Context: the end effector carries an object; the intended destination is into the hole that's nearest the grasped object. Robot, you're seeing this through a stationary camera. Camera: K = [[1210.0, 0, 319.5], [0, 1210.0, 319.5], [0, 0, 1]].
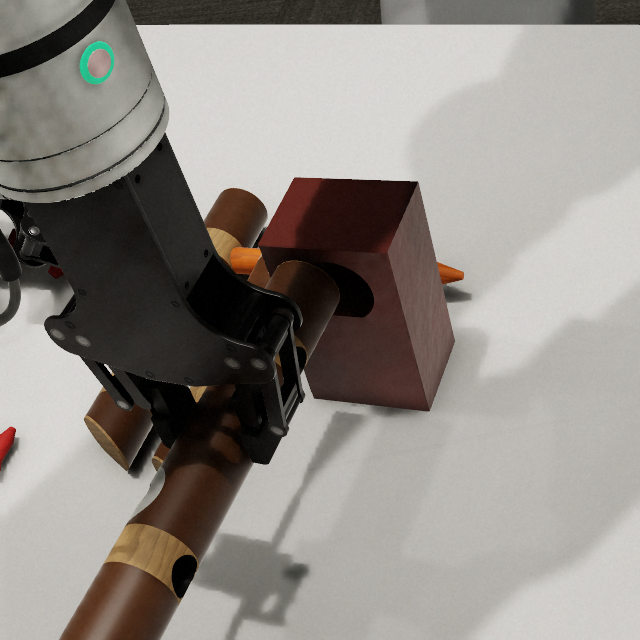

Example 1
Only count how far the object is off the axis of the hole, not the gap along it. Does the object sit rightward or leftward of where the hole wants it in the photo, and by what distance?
Leftward, 12.0 mm

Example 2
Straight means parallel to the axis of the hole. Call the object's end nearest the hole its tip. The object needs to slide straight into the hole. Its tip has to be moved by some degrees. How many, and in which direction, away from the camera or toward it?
2 degrees, away from the camera.

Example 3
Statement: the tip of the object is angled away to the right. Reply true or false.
true

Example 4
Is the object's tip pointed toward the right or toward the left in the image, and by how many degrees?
Toward the right, 2°
